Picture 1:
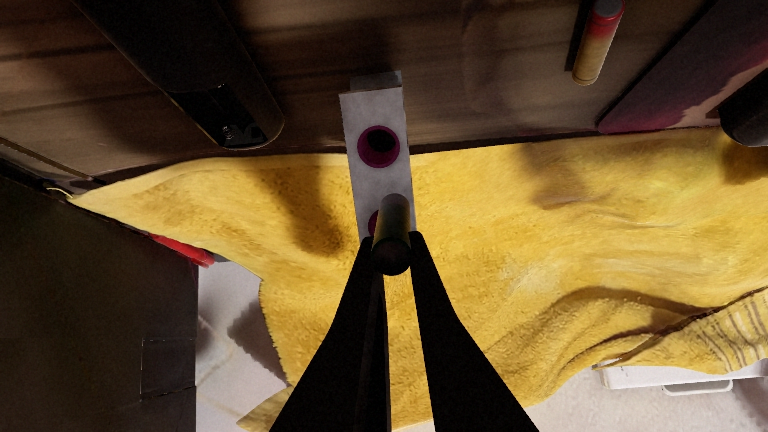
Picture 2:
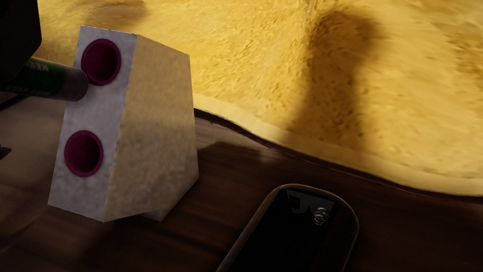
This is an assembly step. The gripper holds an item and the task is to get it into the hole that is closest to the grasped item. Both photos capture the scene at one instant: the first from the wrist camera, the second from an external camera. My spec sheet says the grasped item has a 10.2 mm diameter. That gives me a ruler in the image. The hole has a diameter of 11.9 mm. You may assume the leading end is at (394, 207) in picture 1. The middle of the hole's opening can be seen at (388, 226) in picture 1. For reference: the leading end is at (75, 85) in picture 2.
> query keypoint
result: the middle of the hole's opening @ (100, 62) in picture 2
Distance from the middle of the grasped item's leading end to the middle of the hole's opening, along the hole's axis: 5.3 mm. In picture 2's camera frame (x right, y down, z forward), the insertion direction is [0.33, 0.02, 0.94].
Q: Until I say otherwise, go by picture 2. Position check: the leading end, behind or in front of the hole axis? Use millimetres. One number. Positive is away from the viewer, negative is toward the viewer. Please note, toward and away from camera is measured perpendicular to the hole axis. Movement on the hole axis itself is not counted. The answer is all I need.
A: +3.2
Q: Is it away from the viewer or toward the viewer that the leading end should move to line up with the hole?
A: toward
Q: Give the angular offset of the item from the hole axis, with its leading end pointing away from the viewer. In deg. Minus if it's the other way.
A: 0
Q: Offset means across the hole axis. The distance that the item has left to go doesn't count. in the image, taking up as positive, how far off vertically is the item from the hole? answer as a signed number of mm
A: -8.5 mm
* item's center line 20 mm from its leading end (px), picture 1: (393, 226)
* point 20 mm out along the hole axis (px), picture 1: (385, 247)
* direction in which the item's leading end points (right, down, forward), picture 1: [0.04, -0.31, 0.95]
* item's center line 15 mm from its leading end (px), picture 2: (39, 78)
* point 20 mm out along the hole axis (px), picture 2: (55, 50)
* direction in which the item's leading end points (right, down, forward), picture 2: [0.33, 0.04, 0.94]
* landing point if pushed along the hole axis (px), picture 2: (86, 87)
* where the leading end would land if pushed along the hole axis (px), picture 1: (395, 203)
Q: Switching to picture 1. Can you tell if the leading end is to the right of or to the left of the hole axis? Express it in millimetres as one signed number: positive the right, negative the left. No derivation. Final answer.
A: +1.6
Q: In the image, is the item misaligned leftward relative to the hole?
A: No
